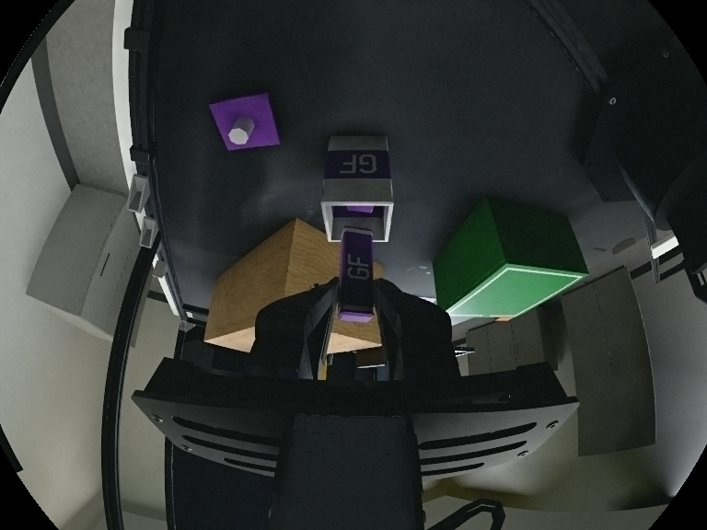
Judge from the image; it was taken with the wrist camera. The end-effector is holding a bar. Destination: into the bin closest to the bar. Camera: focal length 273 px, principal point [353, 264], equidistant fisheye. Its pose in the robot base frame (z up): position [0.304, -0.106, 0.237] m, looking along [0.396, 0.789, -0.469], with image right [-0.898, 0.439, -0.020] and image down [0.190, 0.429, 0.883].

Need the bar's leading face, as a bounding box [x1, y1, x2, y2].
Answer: [340, 223, 372, 238]
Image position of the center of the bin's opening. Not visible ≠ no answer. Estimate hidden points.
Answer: [357, 224]
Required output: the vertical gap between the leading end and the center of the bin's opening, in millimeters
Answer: 11.7
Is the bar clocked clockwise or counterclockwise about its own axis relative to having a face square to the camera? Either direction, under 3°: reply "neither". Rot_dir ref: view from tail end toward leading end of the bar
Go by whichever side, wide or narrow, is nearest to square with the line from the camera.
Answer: clockwise
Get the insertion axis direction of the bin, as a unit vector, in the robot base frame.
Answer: [0.00, 0.00, -1.00]
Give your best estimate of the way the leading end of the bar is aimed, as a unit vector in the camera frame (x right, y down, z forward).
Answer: [0.02, -0.87, 0.50]
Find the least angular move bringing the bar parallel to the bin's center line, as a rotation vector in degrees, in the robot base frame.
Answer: [-2, 1, 0]
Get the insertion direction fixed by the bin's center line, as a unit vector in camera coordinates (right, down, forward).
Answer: [0.02, -0.88, 0.47]
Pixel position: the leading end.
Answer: [356, 231]
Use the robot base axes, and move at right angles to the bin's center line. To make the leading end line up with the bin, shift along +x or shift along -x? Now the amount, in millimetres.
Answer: 2.8 mm +x
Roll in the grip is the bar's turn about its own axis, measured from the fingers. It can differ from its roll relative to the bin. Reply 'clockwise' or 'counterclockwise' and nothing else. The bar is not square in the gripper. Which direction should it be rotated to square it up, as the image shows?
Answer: counterclockwise
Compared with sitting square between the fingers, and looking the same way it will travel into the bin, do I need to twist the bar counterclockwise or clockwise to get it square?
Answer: counterclockwise
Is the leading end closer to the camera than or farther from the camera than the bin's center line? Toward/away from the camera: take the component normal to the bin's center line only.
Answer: closer
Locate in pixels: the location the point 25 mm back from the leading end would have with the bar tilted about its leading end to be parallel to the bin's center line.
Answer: [356, 262]
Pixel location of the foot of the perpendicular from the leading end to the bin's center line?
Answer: [357, 237]
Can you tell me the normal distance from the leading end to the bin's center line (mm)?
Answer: 7.6
